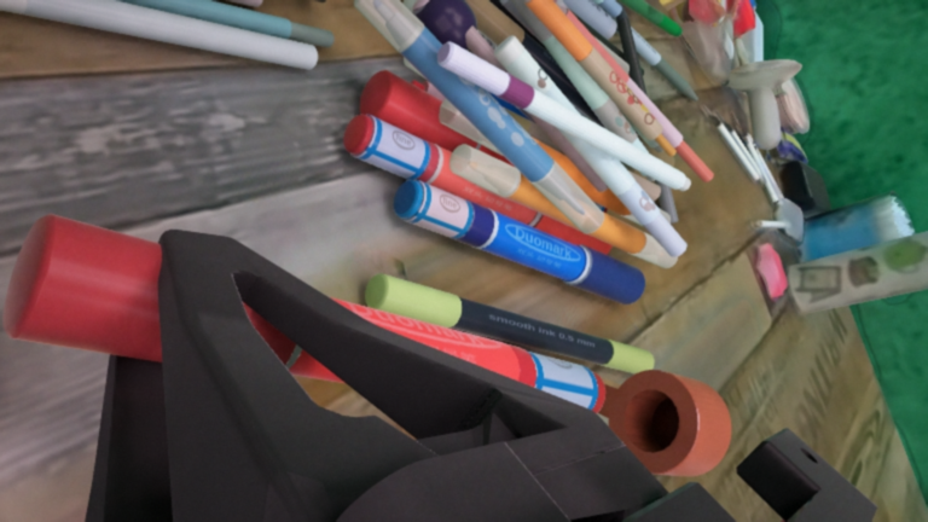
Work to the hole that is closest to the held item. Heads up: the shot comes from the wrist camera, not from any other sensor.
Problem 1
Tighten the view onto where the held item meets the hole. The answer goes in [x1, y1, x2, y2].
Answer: [460, 252, 730, 522]
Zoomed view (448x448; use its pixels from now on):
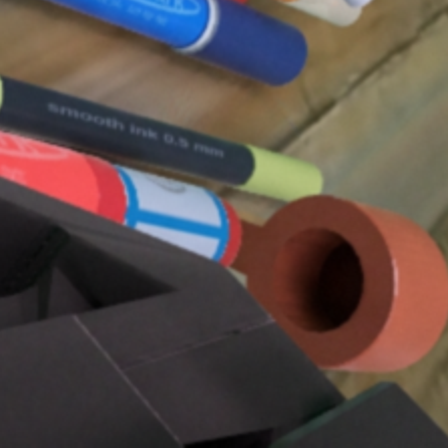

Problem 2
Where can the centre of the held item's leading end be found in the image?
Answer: (211, 235)

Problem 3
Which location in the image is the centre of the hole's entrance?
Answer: (316, 279)

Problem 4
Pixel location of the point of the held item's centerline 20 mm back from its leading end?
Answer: (139, 220)

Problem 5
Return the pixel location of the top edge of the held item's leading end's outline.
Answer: (217, 196)

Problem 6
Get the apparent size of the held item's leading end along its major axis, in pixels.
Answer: 80 px

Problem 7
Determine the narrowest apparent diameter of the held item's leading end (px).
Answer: 64 px

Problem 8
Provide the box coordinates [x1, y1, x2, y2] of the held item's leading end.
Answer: [179, 196, 245, 276]

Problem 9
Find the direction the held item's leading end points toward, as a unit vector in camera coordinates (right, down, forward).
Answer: [0.71, 0.25, 0.65]

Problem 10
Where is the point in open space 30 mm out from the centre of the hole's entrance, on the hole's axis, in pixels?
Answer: (227, 264)

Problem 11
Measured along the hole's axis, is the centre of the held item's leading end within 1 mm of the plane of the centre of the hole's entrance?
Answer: No

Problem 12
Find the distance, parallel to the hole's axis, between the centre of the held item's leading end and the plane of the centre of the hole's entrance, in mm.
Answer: 36.0 mm

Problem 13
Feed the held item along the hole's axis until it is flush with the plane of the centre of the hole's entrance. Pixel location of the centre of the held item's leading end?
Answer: (319, 256)

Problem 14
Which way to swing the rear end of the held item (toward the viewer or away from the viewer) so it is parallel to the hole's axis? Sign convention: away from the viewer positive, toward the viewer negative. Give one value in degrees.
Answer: 0
